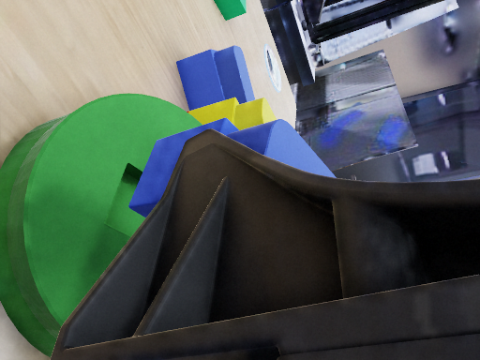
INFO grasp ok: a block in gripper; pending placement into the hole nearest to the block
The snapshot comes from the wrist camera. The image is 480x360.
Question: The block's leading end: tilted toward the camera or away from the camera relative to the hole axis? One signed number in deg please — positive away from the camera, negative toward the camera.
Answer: 1
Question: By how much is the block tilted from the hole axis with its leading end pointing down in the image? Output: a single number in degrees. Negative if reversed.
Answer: -4
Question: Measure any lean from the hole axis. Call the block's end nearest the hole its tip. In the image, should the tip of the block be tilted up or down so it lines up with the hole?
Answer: down
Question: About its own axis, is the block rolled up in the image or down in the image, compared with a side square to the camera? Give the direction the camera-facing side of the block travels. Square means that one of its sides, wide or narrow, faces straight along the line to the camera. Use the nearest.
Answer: up
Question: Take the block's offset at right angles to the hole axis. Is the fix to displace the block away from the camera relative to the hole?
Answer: Yes
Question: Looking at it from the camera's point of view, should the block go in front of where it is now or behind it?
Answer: behind
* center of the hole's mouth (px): (167, 220)
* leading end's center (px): (197, 209)
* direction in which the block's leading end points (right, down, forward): [-0.76, 0.14, 0.63]
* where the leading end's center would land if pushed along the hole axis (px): (142, 222)
